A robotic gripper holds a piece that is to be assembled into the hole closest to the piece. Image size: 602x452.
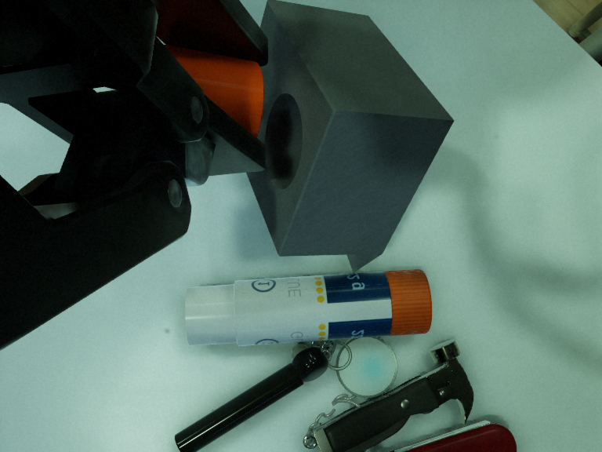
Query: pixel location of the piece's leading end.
[247, 112]
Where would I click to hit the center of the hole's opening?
[282, 141]
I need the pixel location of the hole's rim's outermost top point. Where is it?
[285, 93]
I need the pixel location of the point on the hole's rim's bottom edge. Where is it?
[279, 189]
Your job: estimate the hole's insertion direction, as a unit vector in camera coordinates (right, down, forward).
[0.91, 0.00, 0.42]
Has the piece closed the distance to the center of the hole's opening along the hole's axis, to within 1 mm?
No
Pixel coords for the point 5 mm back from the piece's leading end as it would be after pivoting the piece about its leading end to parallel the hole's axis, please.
[229, 110]
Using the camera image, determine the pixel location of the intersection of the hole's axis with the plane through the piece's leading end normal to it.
[238, 139]
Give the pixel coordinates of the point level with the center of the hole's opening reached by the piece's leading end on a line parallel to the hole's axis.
[292, 115]
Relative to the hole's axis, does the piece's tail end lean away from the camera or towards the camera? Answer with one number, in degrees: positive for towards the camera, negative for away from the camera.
-3
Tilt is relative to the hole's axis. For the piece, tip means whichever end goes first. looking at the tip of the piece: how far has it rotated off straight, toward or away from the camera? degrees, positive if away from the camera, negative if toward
-3°
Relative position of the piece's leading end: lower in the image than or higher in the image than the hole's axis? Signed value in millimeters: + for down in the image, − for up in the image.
-8
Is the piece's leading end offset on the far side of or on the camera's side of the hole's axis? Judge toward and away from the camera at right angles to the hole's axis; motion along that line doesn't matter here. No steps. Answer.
Camera's side
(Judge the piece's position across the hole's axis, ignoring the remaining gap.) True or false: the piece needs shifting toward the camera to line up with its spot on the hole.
False
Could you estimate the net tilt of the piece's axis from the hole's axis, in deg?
5
